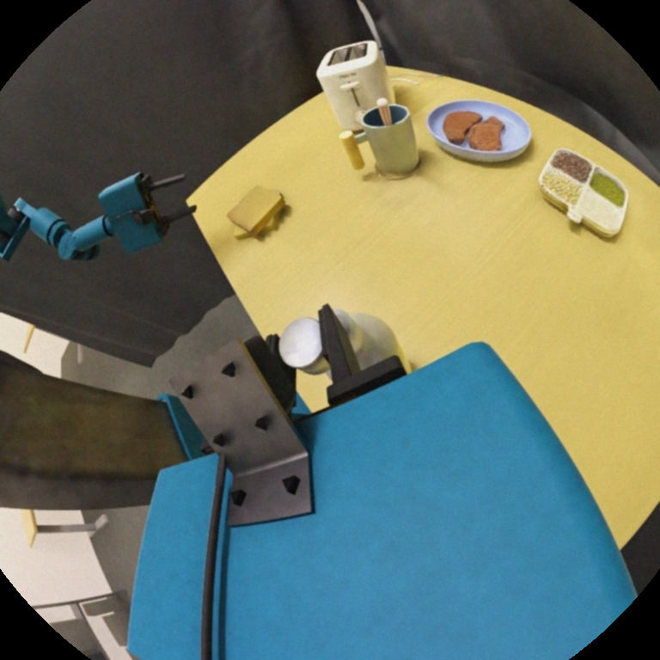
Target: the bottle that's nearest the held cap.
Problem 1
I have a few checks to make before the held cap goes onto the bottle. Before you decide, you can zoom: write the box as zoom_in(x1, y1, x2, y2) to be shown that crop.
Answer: zoom_in(230, 260, 380, 410)
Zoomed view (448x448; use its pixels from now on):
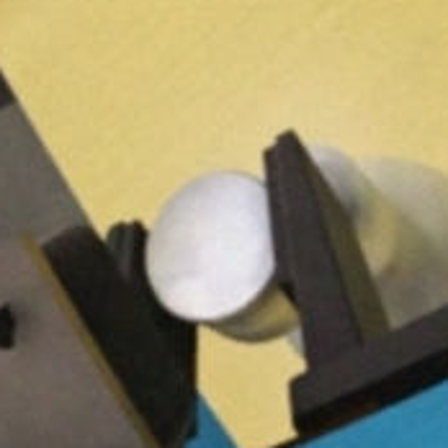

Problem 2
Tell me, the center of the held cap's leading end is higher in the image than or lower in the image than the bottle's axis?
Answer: lower

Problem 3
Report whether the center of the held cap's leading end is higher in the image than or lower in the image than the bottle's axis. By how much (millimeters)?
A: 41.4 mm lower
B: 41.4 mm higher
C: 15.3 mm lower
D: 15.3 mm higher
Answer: C

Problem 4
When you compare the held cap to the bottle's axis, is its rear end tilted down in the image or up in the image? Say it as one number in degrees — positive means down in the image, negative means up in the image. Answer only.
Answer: -1

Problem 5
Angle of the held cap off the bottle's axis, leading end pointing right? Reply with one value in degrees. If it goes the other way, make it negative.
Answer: 1

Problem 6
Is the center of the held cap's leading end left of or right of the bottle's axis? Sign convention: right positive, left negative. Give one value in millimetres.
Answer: -8.1

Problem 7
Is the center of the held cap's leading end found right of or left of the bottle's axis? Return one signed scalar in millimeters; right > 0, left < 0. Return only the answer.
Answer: -8.1

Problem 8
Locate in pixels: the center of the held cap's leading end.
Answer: (261, 275)

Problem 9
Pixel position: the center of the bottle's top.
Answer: (305, 204)

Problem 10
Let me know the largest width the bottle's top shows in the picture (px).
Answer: 130

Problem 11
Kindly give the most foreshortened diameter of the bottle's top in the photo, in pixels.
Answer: 114

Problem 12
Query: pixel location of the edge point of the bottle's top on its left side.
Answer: (245, 212)

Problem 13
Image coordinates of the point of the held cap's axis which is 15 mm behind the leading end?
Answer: (228, 254)

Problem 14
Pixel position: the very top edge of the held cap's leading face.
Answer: (263, 208)

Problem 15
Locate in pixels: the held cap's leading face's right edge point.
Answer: (329, 268)

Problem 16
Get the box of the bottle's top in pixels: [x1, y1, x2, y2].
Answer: [246, 144, 367, 267]

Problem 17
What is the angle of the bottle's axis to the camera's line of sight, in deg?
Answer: 28

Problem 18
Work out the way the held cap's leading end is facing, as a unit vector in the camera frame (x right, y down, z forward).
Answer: [0.37, 0.33, 0.87]

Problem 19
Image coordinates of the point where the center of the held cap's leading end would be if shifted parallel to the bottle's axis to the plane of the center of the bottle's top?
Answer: (268, 279)

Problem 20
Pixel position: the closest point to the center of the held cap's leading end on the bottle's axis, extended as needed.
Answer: (298, 198)

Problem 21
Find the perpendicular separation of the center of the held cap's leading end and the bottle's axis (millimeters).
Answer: 17.3
